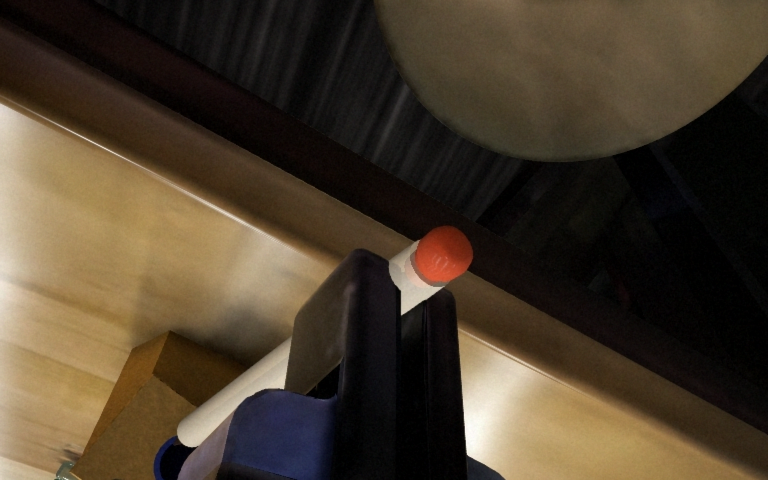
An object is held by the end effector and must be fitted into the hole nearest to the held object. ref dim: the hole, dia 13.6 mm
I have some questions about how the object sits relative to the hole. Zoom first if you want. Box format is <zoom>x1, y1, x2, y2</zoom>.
<zoom>100, 340, 240, 480</zoom>
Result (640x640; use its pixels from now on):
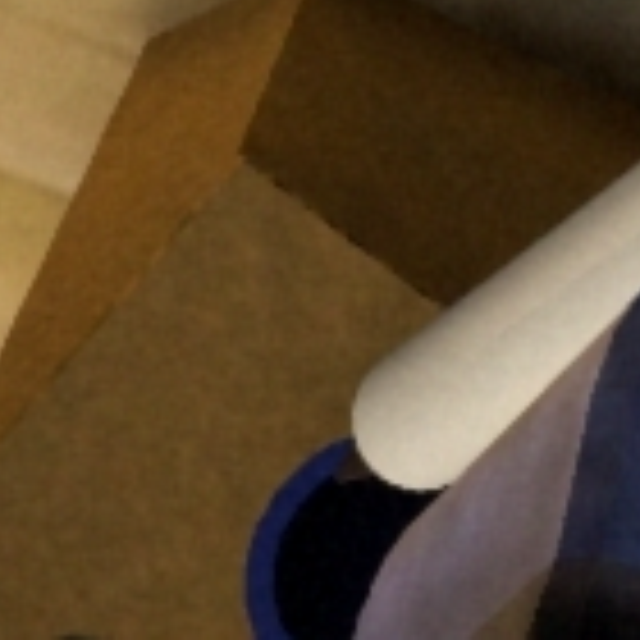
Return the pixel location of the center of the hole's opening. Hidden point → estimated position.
[387, 567]
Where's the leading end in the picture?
[340, 475]
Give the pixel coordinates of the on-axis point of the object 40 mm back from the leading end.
[576, 309]
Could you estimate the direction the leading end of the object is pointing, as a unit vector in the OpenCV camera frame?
[-0.55, 0.45, 0.71]
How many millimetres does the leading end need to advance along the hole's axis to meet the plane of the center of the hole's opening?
Hard to tell when looking along the axis: probably 0 to 13 mm. A side view would help.
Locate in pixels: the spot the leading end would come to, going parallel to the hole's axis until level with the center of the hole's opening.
[336, 474]
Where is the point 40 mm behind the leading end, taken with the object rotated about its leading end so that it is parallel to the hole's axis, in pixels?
[397, 493]
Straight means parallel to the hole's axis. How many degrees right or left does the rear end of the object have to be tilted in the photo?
12° left.
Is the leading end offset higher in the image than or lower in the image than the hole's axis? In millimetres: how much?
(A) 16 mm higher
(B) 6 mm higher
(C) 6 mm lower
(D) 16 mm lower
B
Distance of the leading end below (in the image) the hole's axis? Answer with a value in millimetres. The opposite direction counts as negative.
-6
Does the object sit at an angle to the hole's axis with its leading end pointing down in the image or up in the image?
down
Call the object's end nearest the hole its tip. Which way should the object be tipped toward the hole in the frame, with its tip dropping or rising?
rising
